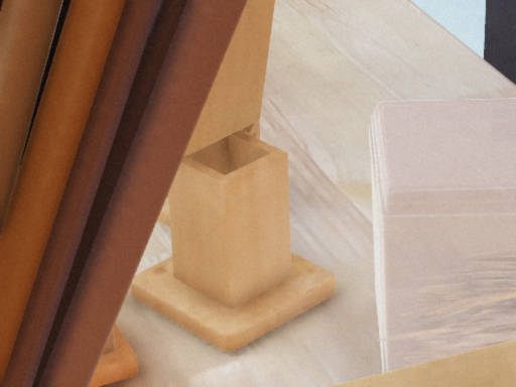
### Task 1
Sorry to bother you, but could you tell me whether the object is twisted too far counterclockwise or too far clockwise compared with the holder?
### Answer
Counterclockwise

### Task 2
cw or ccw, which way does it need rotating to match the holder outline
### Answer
cw

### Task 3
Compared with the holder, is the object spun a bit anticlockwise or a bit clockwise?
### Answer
anticlockwise

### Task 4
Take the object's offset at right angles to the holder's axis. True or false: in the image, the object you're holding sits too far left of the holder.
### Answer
True

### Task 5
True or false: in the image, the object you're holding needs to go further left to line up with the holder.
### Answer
False

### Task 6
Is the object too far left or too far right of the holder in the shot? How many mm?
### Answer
Left, 16.0 mm

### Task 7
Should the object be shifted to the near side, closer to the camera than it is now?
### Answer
Yes

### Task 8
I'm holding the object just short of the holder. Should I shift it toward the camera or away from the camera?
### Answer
I should shift it toward the camera.

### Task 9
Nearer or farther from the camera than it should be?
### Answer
farther

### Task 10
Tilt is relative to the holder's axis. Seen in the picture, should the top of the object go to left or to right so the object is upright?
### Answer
left

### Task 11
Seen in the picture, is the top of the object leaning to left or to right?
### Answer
right

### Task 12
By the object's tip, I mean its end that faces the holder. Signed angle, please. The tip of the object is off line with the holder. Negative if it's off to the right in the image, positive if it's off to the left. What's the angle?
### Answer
8.3°
